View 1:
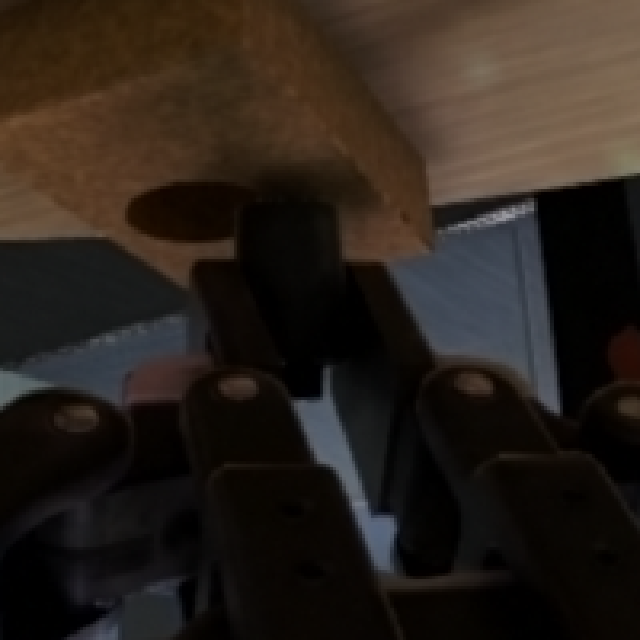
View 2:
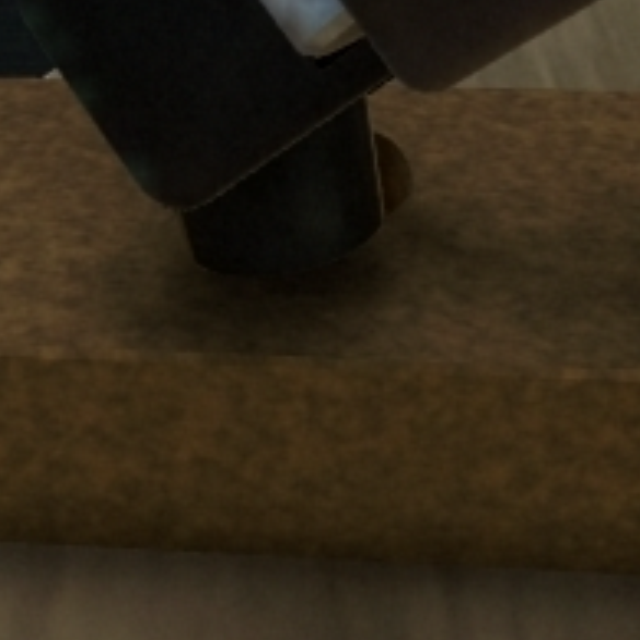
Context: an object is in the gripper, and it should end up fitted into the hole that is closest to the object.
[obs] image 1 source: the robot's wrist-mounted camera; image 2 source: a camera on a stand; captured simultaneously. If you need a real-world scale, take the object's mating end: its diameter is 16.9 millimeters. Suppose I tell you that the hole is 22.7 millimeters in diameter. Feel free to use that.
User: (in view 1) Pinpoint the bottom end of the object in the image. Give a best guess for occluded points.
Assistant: (286, 208)
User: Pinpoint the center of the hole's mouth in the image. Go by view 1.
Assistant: (197, 213)
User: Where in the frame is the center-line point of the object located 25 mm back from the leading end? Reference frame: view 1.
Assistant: (289, 376)
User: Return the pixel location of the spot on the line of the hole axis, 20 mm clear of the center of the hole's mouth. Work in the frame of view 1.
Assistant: (200, 335)
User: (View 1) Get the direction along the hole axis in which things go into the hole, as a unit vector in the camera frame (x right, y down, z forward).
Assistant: [0.02, -0.91, 0.41]
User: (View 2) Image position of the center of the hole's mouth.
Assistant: (278, 171)
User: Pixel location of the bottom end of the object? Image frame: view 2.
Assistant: (286, 233)
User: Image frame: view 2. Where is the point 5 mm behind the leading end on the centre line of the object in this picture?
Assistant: (272, 175)
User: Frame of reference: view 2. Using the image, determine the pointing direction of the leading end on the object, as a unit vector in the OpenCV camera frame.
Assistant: [0.23, 0.94, 0.24]
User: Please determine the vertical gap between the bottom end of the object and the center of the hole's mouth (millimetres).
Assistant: 3 mm
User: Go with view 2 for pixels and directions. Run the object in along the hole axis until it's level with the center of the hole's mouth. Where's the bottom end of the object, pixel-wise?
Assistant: (285, 267)
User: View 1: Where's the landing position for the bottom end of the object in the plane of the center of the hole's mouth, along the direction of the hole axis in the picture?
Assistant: (285, 189)
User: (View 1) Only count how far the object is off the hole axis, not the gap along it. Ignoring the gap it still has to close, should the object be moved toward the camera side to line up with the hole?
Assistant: No
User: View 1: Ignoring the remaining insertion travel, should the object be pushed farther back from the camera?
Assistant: Yes.
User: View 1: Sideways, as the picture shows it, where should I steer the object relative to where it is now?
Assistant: Further left
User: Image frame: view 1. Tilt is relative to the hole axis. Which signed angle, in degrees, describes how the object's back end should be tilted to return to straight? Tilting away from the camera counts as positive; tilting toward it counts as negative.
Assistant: -14°
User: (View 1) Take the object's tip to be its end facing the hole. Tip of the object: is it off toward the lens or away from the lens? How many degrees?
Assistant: Toward the lens, 14°
